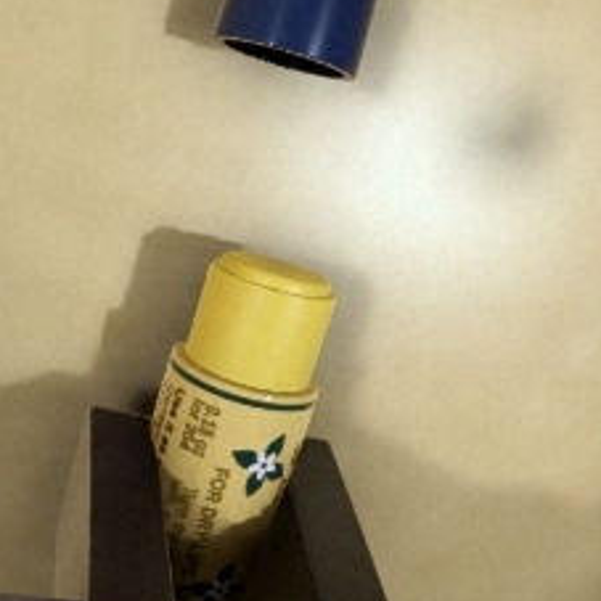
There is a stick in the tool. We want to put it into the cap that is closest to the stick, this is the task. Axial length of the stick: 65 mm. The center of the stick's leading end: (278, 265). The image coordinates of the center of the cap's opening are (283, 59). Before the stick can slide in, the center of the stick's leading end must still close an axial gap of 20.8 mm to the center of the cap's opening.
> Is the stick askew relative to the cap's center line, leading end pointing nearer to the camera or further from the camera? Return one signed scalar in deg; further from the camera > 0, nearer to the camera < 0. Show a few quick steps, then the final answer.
If it were straight, the stick would be seen about 99° from end-on
It's seen about 98° from end-on
Its tail end leans 99 - 98 = 1° nearer to the camera, so its leading end points further from the camera
Answer: 1
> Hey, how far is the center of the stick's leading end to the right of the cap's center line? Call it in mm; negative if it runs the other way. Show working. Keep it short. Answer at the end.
Leading end at (278, 265), cap at (283, 59)
Gap along the axis ≈ 20.8 mm
Pushed straight in, it lands at (334, 71)
Its miss has a component of 52.8 px to the right
Scale that way ≈ 9.59 px/mm
Offset = 52.8 / 9.59 = 5.5 mm
Answer: 5.5
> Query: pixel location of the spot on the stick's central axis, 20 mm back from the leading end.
(224, 438)
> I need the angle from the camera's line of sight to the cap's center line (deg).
83 deg
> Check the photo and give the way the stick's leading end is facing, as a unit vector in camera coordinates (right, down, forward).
[0.28, -0.96, 0.03]
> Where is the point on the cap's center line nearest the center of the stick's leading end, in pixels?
(228, 248)
